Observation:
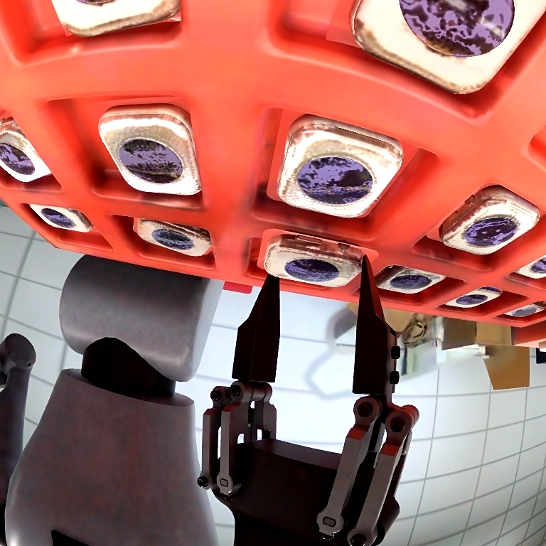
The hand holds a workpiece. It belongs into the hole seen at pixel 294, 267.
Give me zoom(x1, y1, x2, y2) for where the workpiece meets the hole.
zoom(256, 80, 546, 370)
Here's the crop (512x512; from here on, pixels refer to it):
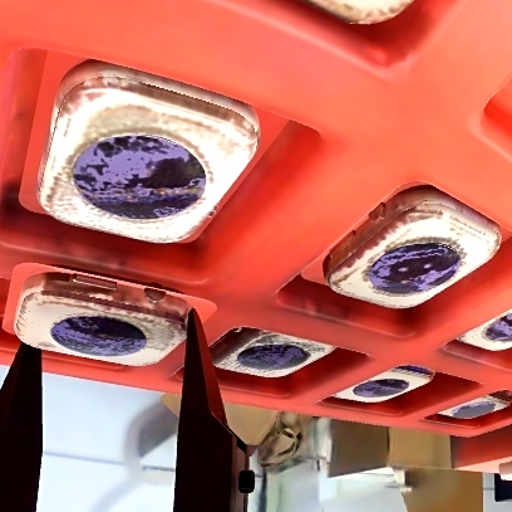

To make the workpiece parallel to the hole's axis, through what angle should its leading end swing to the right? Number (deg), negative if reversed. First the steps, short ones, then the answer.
Leading end at (102, 305)
10 mm back along its center line: (98, 338)
If it were straight, that would be at (99, 339)
The difference has a component of 0.3 px to the left
At about 3.72 px/mm, that's 0.3 / 3.72 = 0.1 mm
Its tail end leans asin(0.1 / 10) = 1° that way, so its leading end points to the right
Answer: -1

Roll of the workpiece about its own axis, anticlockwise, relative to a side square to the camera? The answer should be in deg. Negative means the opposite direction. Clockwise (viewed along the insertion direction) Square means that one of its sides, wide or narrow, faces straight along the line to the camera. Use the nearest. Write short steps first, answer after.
Across its leading end, its midline runs from (21, 289) to (177, 321)
Square to the camera, that would run from (21, 297) to (182, 313)
So it's rolled about 12° clockwise
Answer: -12

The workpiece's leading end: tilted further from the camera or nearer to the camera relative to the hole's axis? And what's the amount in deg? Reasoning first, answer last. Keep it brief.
If it were straight, the workpiece would be seen about 65° from end-on
It's seen about 63° from end-on
Its tail end leans 65 - 63 = 2° nearer to the camera, so its leading end points further from the camera
Answer: Further, 2°

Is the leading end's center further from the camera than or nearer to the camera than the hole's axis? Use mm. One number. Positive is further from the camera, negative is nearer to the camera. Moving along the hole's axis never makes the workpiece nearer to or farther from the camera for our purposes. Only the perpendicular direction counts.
-25.3

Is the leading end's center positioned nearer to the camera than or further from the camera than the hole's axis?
Nearer
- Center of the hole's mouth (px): (67, 331)
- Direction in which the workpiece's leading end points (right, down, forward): [0.15, -0.92, 0.37]
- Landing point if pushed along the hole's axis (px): (102, 301)
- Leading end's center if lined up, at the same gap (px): (66, 335)
